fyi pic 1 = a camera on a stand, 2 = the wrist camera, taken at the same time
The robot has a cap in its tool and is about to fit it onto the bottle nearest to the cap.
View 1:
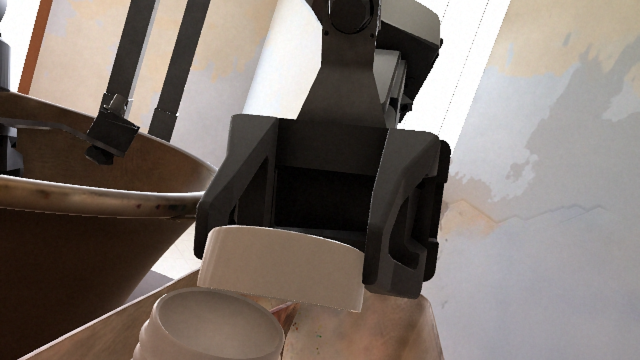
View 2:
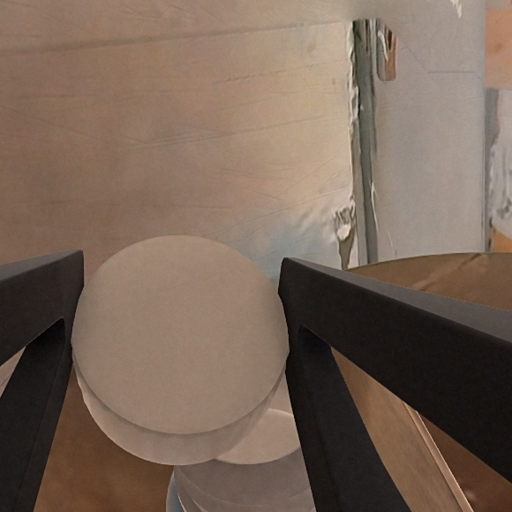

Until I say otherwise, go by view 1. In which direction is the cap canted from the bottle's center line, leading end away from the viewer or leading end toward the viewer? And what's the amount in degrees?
toward, 25°
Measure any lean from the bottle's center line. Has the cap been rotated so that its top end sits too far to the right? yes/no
no
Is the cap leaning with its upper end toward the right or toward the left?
Its upper end is leaning toward the left.
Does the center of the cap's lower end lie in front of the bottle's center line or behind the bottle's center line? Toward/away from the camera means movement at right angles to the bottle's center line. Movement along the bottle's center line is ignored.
in front
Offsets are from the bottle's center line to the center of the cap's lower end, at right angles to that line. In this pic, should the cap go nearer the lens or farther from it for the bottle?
Farther
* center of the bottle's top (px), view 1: (222, 318)
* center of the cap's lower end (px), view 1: (279, 299)
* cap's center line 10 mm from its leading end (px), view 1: (286, 259)
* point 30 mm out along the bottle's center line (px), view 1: (257, 211)
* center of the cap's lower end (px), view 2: (178, 351)
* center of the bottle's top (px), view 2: (246, 389)
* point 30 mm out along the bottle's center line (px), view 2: (226, 265)
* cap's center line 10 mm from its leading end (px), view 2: (180, 325)
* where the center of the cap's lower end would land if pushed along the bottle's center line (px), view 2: (187, 393)
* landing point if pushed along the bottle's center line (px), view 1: (265, 339)
